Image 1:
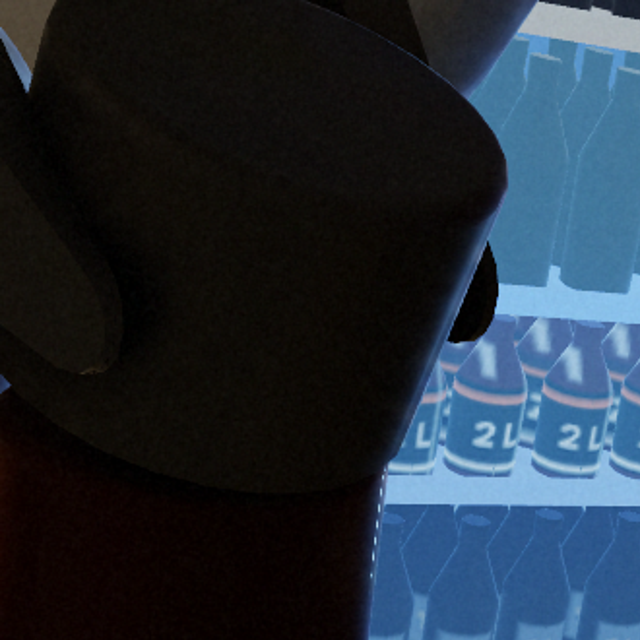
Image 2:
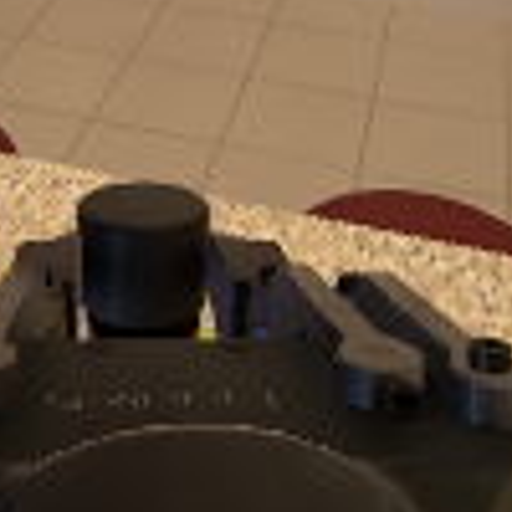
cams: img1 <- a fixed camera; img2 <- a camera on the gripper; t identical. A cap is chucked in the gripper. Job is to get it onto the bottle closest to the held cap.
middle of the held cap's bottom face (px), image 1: (205,359)
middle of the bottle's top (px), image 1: (199,422)
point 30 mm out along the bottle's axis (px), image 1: (237,23)
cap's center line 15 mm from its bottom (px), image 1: (260,193)
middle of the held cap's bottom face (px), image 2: (142,296)
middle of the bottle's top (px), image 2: (143,309)
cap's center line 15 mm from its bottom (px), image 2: (142,238)
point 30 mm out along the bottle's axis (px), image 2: (146,212)
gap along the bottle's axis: 5 mm
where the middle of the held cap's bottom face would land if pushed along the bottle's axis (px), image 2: (141,310)
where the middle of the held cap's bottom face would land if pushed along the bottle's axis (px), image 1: (199,418)
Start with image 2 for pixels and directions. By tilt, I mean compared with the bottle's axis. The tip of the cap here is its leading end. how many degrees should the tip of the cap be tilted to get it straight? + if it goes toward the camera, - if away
-17.6°
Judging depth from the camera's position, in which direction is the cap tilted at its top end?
Away from the camera's position
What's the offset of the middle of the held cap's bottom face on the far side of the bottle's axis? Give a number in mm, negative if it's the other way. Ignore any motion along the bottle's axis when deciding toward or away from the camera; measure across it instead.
-1
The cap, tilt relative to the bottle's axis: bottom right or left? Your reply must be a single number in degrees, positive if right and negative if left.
1.2
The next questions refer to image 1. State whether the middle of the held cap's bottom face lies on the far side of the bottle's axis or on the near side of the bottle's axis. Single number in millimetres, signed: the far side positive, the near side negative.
1
